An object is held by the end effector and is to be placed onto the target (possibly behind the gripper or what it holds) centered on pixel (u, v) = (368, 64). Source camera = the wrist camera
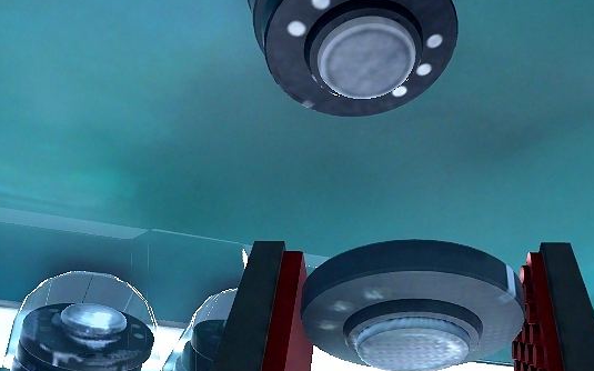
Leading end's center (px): (412, 298)
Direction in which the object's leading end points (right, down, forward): [-0.02, -0.84, 0.54]
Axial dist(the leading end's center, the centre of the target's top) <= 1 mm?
No
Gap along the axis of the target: 42.0 mm
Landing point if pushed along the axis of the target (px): (367, 115)
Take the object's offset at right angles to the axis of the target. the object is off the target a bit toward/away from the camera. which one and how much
away, 12.6 mm
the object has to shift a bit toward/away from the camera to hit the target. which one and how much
toward, 12.6 mm
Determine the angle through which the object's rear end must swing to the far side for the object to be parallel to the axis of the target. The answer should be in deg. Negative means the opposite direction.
2
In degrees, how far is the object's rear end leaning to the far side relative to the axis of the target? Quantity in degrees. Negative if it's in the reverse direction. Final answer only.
-2
